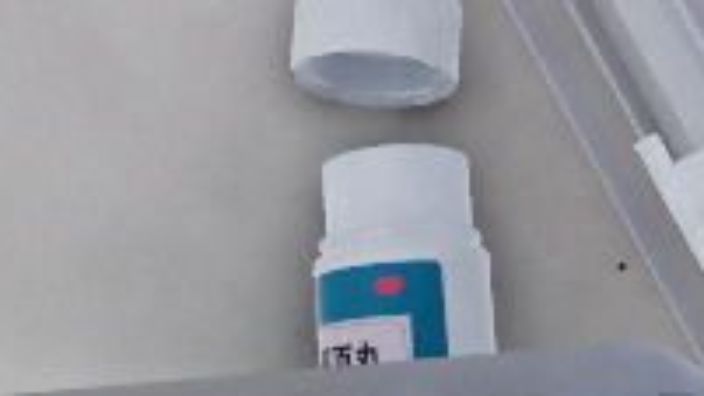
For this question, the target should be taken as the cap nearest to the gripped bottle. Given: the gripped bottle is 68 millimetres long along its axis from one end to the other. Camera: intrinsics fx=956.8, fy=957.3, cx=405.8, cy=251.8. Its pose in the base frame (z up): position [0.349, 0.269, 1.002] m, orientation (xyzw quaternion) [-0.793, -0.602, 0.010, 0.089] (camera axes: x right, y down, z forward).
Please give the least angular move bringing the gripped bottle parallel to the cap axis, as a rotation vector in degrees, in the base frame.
[1, 1, -7]
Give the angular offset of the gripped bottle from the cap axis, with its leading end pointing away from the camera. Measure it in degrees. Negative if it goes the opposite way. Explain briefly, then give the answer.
If it were straight, the gripped bottle would be seen about 76° from end-on
It's seen about 75° from end-on
Its tail end leans 76 - 75 = 1° nearer to the camera, so its leading end points further from the camera
So: 1
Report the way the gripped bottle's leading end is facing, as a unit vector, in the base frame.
[-0.98, 0.21, -0.03]
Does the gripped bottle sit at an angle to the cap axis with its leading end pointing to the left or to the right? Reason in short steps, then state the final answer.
Leading end at (395, 165)
30 mm back along its center line: (404, 305)
If it were straight, that would be at (385, 305)
The difference has a component of 18.6 px to the right
At about 4.81 px/mm, that's 18.6 / 4.81 = 3.9 mm
Its tail end leans asin(3.9 / 30) = 7° that way, so its leading end points to the left
So: left
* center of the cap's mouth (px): (373, 80)
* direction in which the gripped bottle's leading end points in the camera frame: [-0.07, -0.98, 0.17]
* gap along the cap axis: 18.0 mm
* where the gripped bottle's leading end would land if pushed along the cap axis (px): (400, 84)
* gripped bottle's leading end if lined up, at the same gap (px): (368, 161)
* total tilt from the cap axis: 8°
